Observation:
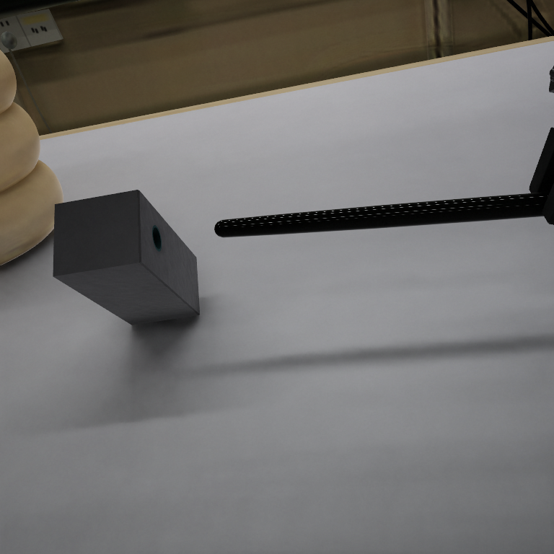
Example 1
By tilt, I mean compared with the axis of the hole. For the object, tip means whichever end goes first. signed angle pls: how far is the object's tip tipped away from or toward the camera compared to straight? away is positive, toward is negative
+5°
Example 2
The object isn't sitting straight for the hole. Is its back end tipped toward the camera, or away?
Toward
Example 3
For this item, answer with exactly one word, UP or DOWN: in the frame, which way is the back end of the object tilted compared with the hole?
DOWN
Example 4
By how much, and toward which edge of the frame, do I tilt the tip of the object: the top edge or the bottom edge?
5° toward the bottom edge
